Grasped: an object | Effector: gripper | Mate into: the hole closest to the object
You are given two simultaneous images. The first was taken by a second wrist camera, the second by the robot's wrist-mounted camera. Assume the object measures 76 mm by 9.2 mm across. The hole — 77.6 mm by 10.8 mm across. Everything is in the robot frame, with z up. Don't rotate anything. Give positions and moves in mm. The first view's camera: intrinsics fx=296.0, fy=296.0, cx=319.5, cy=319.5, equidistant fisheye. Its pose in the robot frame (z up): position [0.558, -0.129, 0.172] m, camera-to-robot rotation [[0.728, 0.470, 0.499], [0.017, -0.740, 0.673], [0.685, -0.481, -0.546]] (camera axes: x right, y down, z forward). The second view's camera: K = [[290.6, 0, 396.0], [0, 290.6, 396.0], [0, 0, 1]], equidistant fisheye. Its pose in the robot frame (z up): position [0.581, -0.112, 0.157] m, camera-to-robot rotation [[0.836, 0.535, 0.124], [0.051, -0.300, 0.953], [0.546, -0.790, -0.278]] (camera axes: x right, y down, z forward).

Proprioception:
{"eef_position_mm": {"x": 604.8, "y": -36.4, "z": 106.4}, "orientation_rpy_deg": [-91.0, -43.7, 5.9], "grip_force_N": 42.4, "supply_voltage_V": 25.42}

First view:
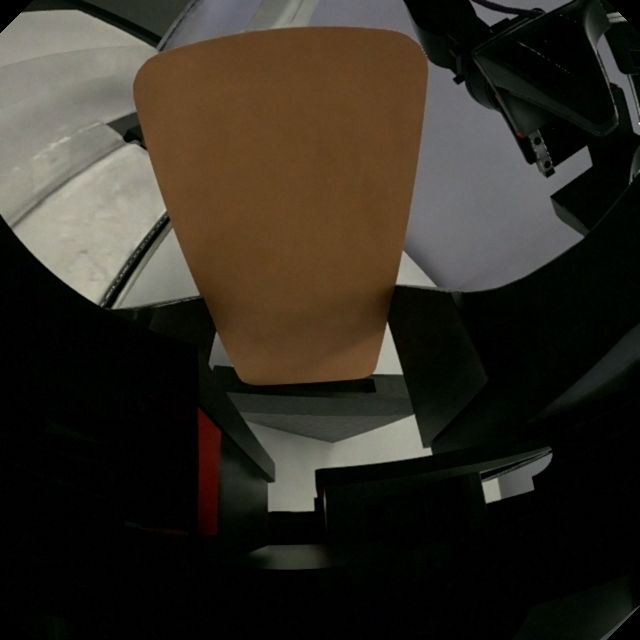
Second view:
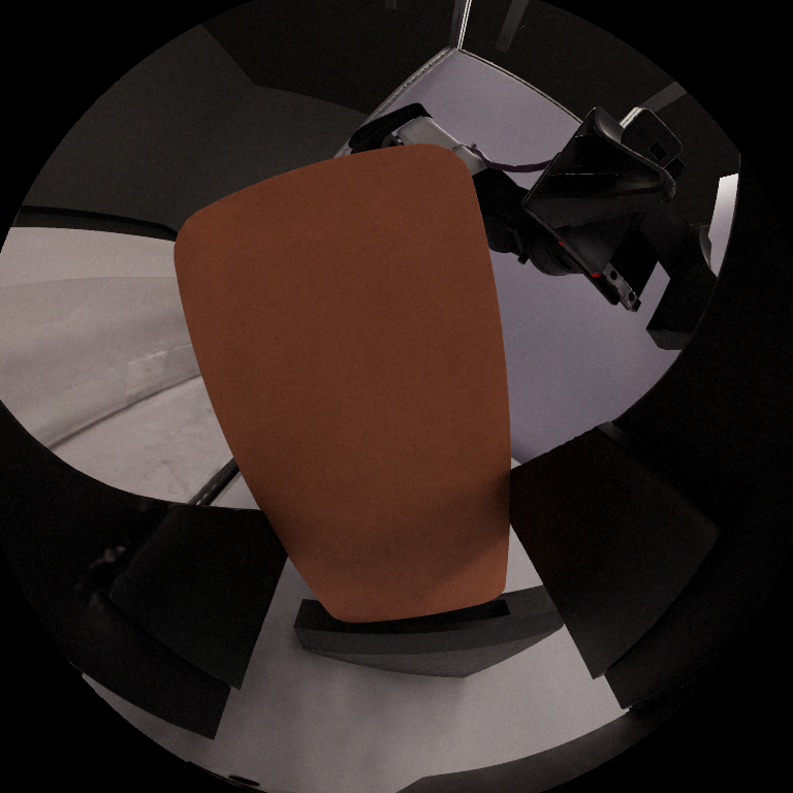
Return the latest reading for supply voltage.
25.42 V

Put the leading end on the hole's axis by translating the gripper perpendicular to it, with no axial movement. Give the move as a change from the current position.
{"x": 3.8, "y": 1.0, "z": 2.6}
